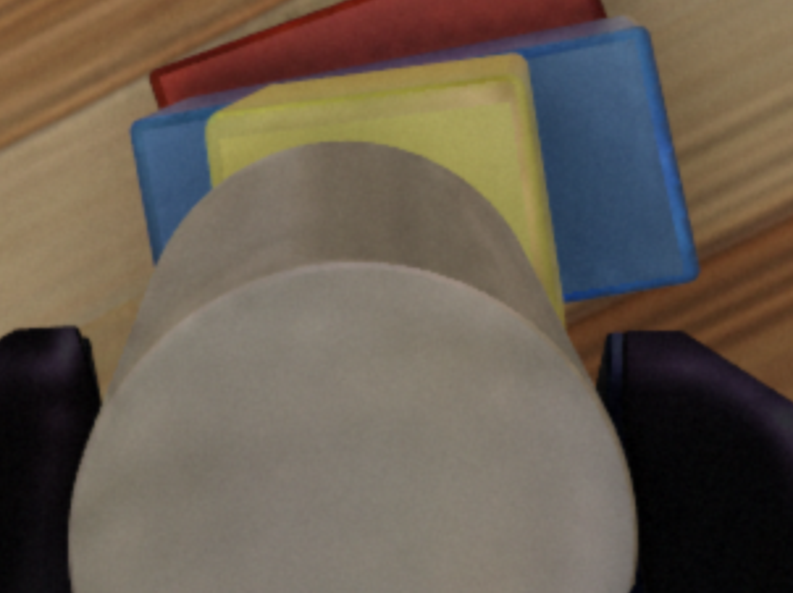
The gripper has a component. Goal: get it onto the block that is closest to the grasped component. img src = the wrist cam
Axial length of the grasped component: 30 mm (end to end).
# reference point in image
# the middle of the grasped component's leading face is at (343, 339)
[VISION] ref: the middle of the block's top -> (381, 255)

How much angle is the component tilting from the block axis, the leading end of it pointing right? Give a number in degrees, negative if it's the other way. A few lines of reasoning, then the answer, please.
Leading end at (343, 339)
20 mm back along its center line: (349, 462)
If it were straight, that would be at (295, 436)
The difference has a component of 53.7 px right
At about 17.68 px/mm, that's 53.7 / 17.68 = 3.0 mm
Its back end leans asin(3.0 / 20) = 9° that way, so its leading end points left
So: -9

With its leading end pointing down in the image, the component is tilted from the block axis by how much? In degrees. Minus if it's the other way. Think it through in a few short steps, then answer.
Leading end at (343, 339)
20 mm back along its center line: (349, 462)
If it were straight, that would be at (295, 436)
The difference has a component of 25.3 px down in the image
At about 18.27 px/mm, that's 25.3 / 18.27 = 1.4 mm
Its back end leans asin(1.4 / 20) = 4° that way, so its leading end points up in the image
So: -4
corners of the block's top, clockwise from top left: (199, 118), (523, 76), (571, 399), (239, 433)
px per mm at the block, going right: 11.0
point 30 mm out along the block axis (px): (334, 347)

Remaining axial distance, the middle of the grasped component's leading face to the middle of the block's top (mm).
Can't tell exactly when looking along the axis: about 23 to 38 mm. A look from the side would settle it.
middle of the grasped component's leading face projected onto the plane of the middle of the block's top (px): (387, 251)
